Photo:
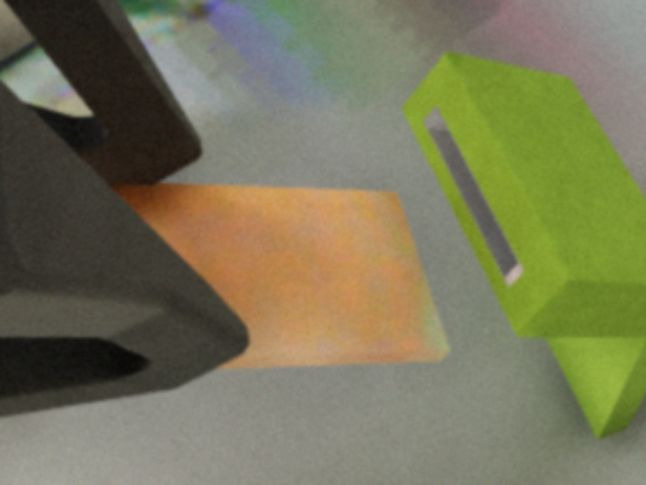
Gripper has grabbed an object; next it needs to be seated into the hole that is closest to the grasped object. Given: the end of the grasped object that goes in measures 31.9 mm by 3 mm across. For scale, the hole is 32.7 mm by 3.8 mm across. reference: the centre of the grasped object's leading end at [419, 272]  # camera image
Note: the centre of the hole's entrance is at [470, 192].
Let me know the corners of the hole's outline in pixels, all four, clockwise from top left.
[439, 113], [518, 262], [504, 277], [427, 127]

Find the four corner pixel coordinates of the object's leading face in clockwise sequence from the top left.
[396, 191], [452, 350], [444, 360], [389, 202]

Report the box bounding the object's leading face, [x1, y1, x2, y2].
[389, 191, 452, 360]

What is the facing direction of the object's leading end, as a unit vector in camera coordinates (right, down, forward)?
[0.81, 0.11, 0.57]

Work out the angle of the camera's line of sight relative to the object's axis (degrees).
59

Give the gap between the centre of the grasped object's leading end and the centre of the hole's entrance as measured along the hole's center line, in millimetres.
3

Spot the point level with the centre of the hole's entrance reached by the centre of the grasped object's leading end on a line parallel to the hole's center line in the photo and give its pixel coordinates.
[434, 273]

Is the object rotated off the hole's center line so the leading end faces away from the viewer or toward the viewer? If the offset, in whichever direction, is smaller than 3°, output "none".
toward

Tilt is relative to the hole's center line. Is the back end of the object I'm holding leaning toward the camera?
No.

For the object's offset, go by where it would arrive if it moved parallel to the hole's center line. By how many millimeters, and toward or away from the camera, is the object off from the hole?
7 mm away from the camera.

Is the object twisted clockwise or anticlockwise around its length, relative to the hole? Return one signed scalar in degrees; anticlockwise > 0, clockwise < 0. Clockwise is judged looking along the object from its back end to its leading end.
-3

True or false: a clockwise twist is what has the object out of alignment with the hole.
True

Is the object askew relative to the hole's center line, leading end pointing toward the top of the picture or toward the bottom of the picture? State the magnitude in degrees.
2° up

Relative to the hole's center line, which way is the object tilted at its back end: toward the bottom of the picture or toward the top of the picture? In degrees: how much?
2° down
